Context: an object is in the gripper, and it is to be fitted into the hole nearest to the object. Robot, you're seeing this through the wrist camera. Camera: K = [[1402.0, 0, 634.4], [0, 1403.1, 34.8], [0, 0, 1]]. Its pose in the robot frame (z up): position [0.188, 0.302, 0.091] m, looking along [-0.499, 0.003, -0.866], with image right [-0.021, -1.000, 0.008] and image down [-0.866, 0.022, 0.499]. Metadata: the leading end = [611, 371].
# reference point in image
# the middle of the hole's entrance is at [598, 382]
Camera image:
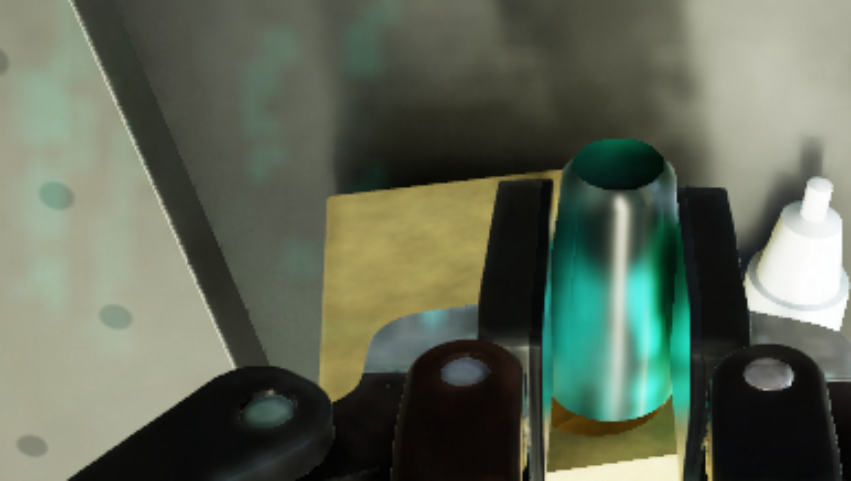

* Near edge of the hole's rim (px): [601, 437]
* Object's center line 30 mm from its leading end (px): [612, 190]
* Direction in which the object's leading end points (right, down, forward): [-0.01, 0.86, 0.51]
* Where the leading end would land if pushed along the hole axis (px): [612, 382]

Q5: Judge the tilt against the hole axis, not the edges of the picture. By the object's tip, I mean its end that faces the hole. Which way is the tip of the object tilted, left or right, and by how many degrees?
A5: Left, 2.0 degrees

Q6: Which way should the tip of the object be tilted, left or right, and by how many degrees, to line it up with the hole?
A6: Right, 2.0 degrees

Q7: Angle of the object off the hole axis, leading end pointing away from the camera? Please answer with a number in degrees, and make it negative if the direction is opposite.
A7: +0.5

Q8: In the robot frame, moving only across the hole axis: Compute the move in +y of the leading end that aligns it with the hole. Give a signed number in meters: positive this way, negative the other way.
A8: +0.0018

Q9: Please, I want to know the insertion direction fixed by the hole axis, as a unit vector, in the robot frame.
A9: [-1.00, 0.00, 0.00]

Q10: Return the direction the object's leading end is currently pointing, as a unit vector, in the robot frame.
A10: [-1.00, 0.03, -0.01]

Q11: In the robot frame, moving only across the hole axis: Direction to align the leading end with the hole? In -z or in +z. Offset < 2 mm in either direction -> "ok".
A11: ok

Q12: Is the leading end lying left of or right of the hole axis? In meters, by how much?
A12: Right, 0.0018 m

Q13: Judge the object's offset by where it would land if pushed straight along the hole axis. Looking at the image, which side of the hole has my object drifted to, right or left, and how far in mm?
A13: Right, 1.8 mm
